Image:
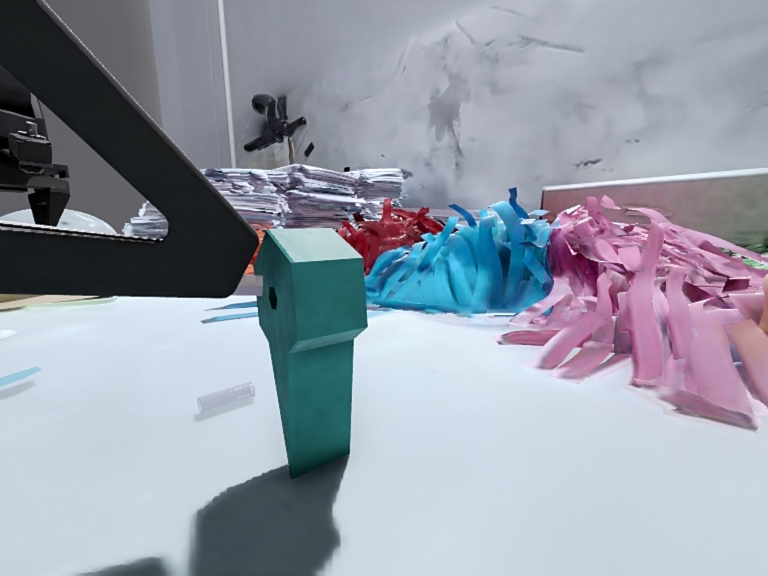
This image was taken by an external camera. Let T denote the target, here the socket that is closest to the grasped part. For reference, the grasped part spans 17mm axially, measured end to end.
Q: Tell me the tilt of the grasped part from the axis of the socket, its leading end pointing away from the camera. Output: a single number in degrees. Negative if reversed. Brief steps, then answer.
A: Leading end at (262, 285)
10 mm back along its center line: (211, 284)
If it were straight, that would be at (212, 290)
The difference has a component of 1.9 px farther from the camera
At about 0.88 px/mm, that's 1.9 / 0.88 = 2.2 mm
Its tail end leans asin(2.2 / 10) = 13° that way, so its leading end points closer to the camera
=> -13
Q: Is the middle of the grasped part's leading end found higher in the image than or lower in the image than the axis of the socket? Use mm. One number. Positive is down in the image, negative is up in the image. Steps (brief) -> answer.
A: Leading end at (262, 285), socket at (272, 298)
Gap along the axis ≈ 2.3 mm
Pushed straight in, it lands at (272, 284)
Its miss has a component of 13.8 px up in the image
Scale that way ≈ 4.43 px/mm
Offset = 13.8 / 4.43 = 3.1 mm
=> -3.1
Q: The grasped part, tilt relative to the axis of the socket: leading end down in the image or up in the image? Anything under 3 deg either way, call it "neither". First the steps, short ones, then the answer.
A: Leading end at (262, 285)
10 mm back along its center line: (211, 284)
If it were straight, that would be at (212, 290)
The difference has a component of 6.4 px up in the image
At about 4.85 px/mm, that's 6.4 / 4.85 = 1.3 mm
Its tail end leans asin(1.3 / 10) = 7° that way, so its leading end points down in the image
=> down
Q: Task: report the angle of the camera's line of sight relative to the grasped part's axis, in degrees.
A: 86
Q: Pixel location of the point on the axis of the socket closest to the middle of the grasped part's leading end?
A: (262, 299)
